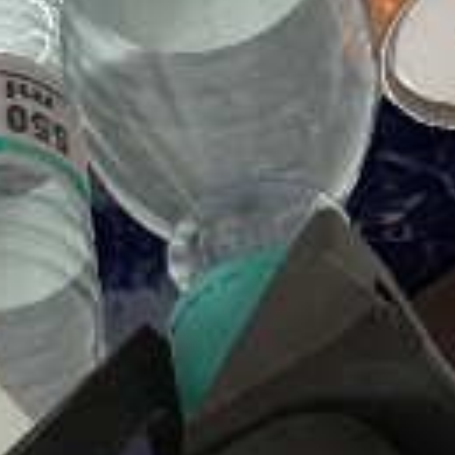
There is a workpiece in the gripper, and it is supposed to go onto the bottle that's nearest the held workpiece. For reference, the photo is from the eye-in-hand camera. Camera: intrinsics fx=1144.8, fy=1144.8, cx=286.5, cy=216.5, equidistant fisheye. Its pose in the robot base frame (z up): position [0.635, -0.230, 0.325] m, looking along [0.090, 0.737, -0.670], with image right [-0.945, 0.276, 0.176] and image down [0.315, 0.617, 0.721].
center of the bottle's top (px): (261, 252)
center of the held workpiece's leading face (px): (272, 318)
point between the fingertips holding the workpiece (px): (256, 299)
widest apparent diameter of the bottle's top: 186 px
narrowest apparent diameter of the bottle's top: 121 px
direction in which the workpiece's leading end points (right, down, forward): [-0.18, -0.71, 0.68]
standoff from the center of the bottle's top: 24 mm
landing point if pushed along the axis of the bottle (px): (247, 201)
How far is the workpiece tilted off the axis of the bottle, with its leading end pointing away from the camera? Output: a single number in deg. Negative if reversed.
1
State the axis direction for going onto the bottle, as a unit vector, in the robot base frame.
[0.00, 0.00, -1.00]
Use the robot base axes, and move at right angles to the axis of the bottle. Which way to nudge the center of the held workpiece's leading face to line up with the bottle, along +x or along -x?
+x
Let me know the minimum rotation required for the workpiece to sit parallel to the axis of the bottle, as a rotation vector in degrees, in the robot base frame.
[-1, 1, 0]
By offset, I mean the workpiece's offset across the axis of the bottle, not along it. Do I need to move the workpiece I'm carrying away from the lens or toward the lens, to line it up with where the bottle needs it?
I need to move it away from the lens.
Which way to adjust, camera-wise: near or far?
Far.
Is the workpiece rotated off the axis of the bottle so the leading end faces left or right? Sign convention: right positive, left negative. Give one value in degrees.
0
